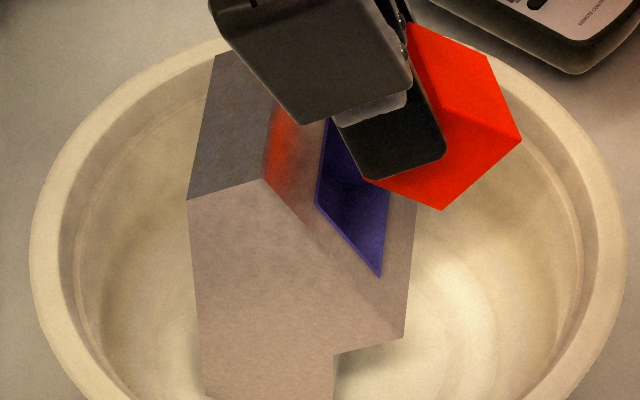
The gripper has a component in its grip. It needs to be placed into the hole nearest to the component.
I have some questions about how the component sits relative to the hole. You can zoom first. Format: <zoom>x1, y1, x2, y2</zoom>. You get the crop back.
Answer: <zoom>220, 0, 550, 330</zoom>
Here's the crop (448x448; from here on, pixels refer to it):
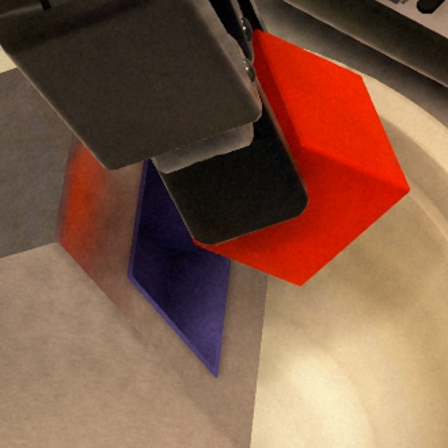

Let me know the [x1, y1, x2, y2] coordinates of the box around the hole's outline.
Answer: [131, 151, 228, 368]

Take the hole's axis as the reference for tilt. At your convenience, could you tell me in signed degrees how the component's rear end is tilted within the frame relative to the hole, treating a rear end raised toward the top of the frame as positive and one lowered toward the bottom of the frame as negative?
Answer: +23°

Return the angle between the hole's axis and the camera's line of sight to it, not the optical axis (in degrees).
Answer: 64

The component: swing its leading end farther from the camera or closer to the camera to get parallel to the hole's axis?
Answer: closer

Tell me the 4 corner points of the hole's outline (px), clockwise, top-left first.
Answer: [149, 151], [228, 246], [214, 368], [131, 275]

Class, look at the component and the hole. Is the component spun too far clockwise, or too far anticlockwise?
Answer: anticlockwise

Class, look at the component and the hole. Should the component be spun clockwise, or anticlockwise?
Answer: clockwise

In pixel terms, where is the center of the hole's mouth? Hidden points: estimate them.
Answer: [181, 260]

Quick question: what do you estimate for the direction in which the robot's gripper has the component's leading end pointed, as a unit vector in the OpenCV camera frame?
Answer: [-0.66, 0.59, 0.47]

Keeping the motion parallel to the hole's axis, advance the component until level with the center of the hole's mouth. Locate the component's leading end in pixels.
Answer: [165, 224]

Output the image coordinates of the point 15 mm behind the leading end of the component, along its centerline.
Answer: [281, 158]

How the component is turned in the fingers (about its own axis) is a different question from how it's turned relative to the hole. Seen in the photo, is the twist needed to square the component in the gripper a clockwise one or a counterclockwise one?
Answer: It's a clockwise twist.

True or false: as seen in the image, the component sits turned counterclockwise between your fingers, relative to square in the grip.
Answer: True

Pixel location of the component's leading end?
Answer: [226, 206]

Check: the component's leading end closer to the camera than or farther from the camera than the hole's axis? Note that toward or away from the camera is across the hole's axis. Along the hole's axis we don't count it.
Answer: closer

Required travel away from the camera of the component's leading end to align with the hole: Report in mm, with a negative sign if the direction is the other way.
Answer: 2.4

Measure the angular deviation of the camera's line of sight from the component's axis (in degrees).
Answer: 65
